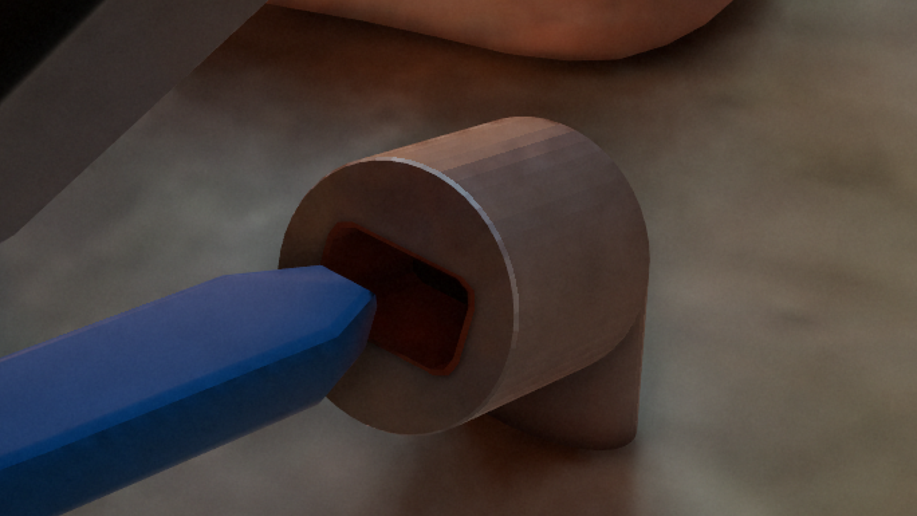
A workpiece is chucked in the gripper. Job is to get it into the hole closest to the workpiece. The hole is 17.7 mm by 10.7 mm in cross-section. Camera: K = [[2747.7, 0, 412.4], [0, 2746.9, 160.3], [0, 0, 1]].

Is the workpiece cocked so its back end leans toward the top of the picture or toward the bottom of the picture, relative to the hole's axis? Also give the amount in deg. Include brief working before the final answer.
Leading end at (341, 311)
50 mm back along its center line: (38, 432)
If it were straight, that would be at (37, 422)
The difference has a component of 10.0 px toward the bottom of the picture
At about 11.02 px/mm, that's 10.0 / 11.02 = 0.9 mm
Its back end leans asin(0.9 / 50) = 1° that way, so its leading end points toward the top of the picture
=> Down, 1°
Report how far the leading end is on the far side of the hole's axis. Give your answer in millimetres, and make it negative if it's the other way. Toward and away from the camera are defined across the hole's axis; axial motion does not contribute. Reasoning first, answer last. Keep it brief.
Leading end at (341, 311), hole at (392, 298)
Gap along the axis ≈ 2.6 mm
Pushed straight in, it lands at (354, 306)
Its miss has a component of 38.5 px to the far side
Scale that way ≈ 7.69 px/mm
Offset = 38.5 / 7.69 = 5.0 mm
=> 5.0
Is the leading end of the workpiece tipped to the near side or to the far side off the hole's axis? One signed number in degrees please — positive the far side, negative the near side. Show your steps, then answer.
If it were straight, the workpiece would be seen about 36° from end-on
It's seen about 36° from end-on
Its back end leans 36 - 36 = 0°
=> 0
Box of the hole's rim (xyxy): [314, 219, 474, 378]
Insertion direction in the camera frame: [0.53, -0.16, 0.83]
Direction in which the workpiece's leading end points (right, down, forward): [0.53, -0.18, 0.83]
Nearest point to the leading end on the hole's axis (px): (379, 303)
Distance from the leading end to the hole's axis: 5.0 mm
